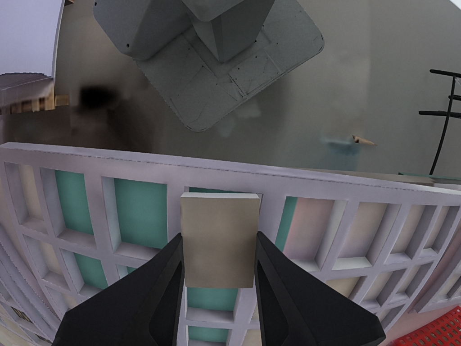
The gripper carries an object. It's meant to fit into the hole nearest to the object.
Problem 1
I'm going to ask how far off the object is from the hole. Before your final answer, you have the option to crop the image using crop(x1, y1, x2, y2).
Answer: crop(130, 110, 320, 300)
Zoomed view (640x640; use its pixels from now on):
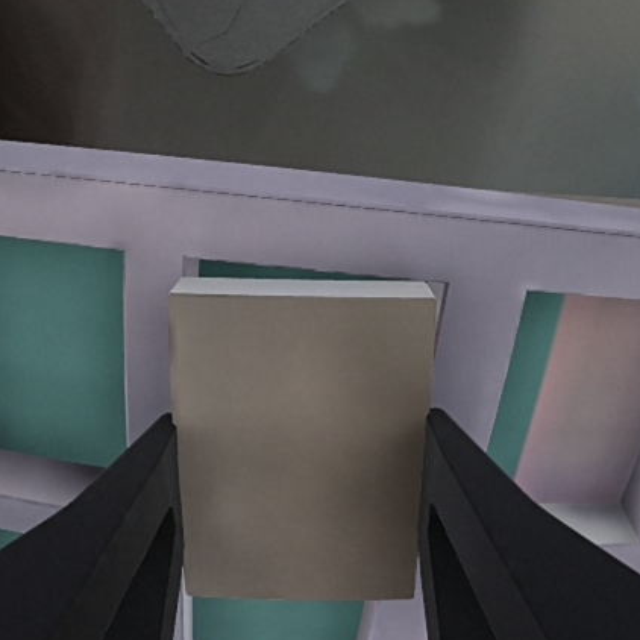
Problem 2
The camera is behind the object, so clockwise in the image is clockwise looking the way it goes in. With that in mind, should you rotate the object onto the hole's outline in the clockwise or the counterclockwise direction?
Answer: Rotate it in the clockwise direction.
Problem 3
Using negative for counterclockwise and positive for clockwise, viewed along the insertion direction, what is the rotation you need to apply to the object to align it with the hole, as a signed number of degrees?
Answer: +5°
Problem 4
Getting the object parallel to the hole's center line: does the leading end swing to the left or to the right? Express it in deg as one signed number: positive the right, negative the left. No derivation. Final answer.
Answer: 0
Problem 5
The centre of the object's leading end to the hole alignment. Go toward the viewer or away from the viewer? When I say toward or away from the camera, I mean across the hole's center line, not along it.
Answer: away
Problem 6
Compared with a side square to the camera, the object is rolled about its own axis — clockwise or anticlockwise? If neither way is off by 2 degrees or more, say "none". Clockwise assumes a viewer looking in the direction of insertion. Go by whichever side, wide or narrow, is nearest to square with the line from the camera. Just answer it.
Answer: none
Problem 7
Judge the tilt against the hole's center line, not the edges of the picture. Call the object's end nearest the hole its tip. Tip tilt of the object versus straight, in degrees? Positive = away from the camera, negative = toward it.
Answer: +10°
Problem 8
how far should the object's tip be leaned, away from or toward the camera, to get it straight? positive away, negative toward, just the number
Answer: -10°
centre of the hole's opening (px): [299, 420]
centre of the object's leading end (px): [301, 436]
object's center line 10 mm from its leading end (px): [300, 466]
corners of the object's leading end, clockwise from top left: [179, 276], [426, 280], [407, 566], [193, 562]
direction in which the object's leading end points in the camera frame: [-0.03, -0.15, 0.99]
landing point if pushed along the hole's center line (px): [302, 411]
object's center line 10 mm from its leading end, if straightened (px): [299, 475]
